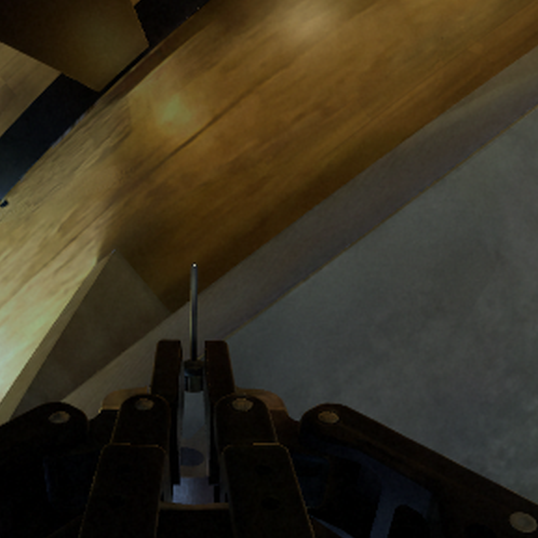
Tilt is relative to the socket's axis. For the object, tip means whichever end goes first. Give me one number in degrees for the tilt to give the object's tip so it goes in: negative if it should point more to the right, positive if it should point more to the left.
+7°
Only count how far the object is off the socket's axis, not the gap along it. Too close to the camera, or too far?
Too far.
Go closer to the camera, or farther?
Closer.
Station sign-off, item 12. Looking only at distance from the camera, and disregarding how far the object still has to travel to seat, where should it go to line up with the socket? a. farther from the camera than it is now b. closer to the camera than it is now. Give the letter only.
b
